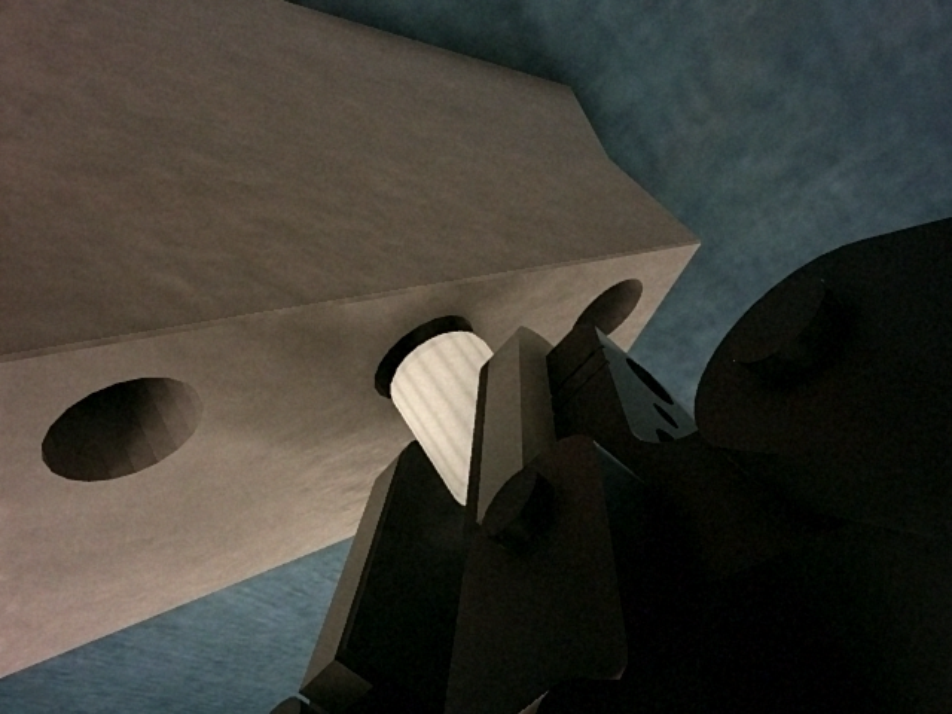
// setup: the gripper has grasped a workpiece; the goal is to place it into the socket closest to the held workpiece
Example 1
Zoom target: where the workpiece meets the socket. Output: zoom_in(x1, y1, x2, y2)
zoom_in(360, 280, 570, 490)
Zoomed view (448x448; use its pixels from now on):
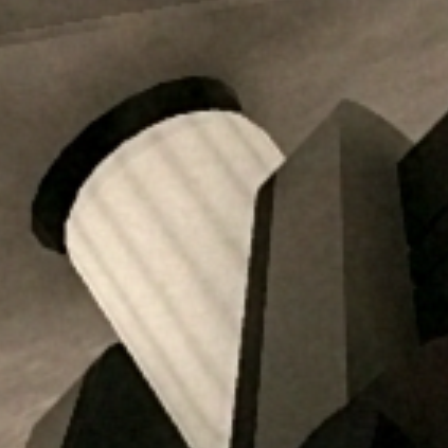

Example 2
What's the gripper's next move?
Tilt the workpiece's rear end 2.2 degrees right, pivoting on its leading end. Move the workpiece 1.6 mm closer to the camera. Then guide it straight in.

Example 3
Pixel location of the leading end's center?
(156, 180)

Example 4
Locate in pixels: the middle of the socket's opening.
(139, 168)

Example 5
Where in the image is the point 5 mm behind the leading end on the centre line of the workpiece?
(199, 241)

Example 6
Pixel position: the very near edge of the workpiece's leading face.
(120, 131)

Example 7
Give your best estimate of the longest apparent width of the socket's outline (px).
246

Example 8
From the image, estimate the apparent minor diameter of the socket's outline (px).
122

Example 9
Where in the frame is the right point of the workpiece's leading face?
(249, 114)

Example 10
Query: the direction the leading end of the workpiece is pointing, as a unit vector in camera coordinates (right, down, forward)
[-0.52, -0.71, 0.47]

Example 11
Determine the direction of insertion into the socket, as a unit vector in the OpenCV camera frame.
[-0.56, -0.69, 0.46]

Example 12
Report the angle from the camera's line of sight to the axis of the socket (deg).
60.4

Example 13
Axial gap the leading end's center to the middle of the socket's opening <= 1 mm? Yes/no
Yes

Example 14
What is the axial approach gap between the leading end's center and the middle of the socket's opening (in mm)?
0.4

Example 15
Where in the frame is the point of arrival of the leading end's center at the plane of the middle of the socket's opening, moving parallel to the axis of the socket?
(152, 175)

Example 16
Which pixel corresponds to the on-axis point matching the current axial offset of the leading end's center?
(142, 173)
